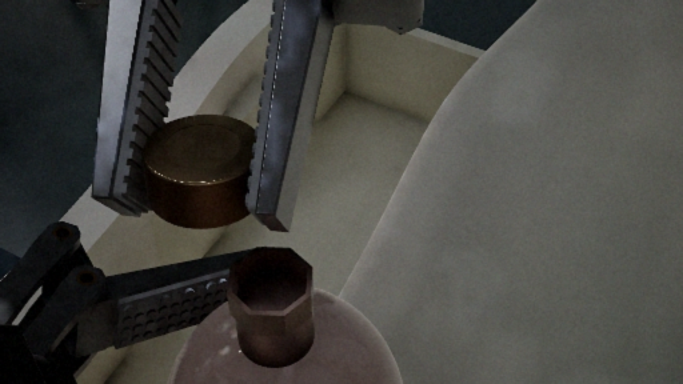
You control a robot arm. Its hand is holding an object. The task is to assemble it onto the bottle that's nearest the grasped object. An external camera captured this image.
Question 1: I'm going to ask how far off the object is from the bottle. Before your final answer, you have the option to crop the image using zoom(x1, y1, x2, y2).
zoom(120, 60, 400, 340)
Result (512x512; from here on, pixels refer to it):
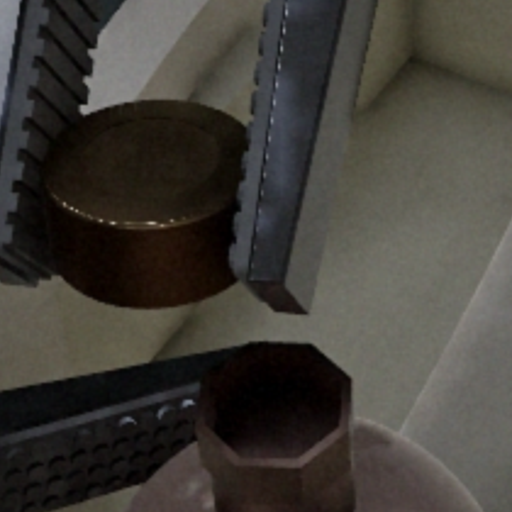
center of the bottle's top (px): (273, 402)
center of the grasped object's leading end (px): (158, 243)
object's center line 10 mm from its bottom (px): (153, 184)
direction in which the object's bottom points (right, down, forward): [-0.02, 0.78, 0.62]
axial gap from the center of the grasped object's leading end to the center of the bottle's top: 25.4 mm
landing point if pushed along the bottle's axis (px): (178, 356)
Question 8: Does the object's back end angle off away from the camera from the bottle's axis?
yes
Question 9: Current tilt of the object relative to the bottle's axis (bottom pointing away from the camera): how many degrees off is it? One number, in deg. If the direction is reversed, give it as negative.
-9.6
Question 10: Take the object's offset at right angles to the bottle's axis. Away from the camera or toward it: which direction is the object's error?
Away from the camera.
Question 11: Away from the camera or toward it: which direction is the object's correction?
Toward the camera.
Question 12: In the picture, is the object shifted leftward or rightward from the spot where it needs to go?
It's shifted leftward.
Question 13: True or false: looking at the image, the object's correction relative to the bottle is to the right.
True
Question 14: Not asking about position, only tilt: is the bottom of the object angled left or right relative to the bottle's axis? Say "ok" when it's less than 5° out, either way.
ok
